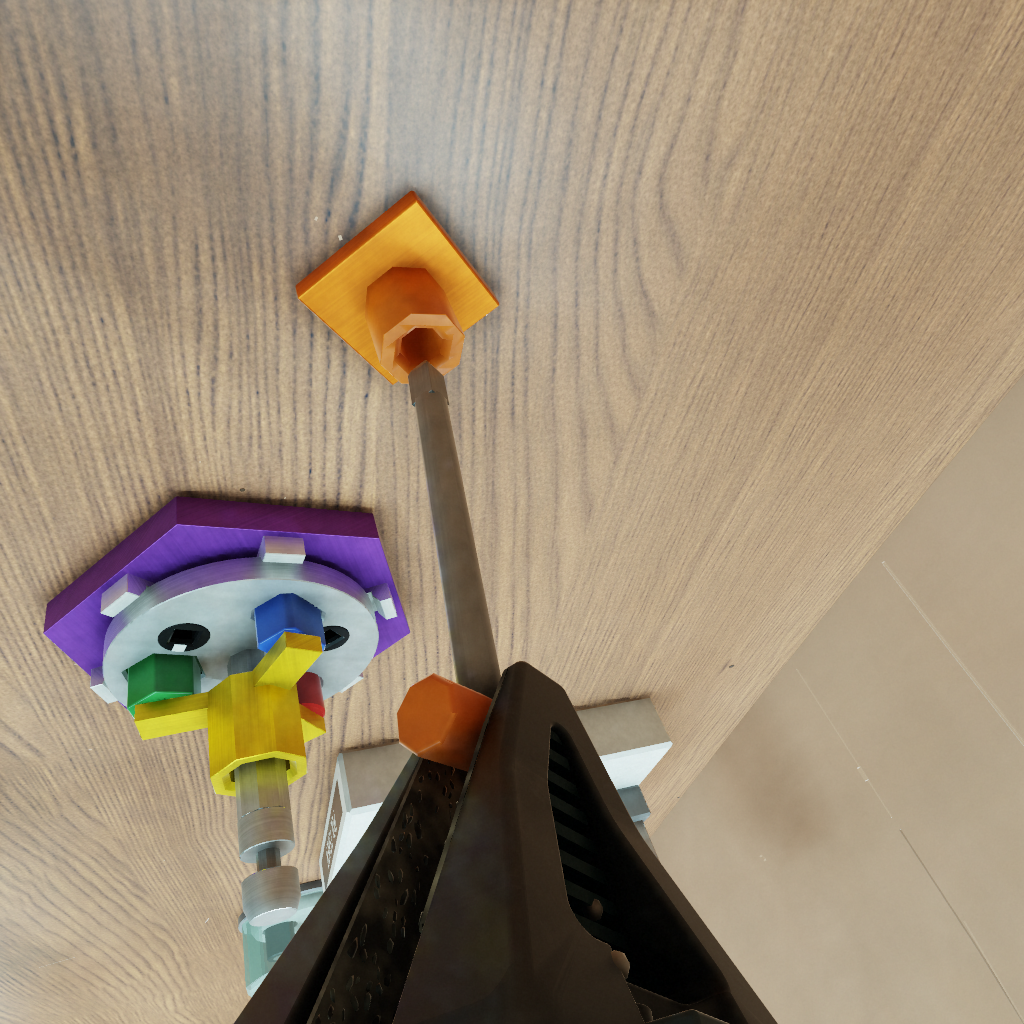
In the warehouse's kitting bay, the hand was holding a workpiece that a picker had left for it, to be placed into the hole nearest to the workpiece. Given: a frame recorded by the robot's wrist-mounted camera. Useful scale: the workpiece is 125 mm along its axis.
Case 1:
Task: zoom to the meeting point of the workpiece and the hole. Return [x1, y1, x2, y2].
[340, 280, 480, 420]
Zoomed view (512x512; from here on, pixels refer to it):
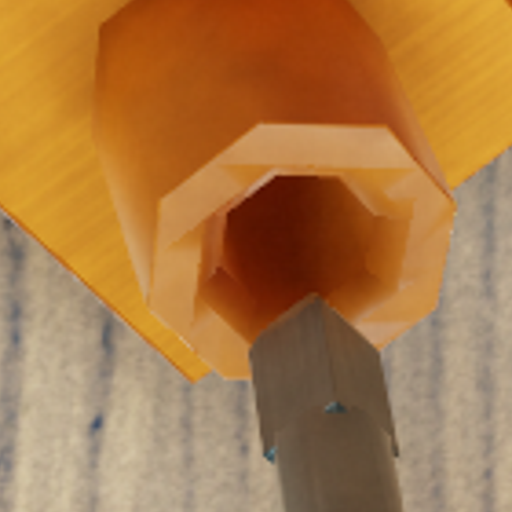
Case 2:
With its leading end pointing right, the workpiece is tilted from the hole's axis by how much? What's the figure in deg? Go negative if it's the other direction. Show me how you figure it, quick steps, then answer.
Leading end at (310, 331)
20 mm back along its center line: (337, 489)
If it were straight, that would be at (368, 482)
The difference has a component of 31.1 px left
At about 12.7 px/mm, that's 31.1 / 12.7 = 2.4 mm
Its rear end leans asin(2.4 / 20) = 7° that way, so its leading end points right
Final answer: 7
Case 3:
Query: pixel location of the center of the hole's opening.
(303, 257)
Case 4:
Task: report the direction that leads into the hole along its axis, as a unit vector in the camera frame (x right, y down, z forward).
[-0.30, -0.72, 0.62]
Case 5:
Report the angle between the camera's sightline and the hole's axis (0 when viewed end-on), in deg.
37
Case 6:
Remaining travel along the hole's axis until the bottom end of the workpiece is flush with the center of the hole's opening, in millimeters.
9.5 mm
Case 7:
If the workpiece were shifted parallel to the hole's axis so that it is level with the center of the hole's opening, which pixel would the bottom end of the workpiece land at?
(284, 264)
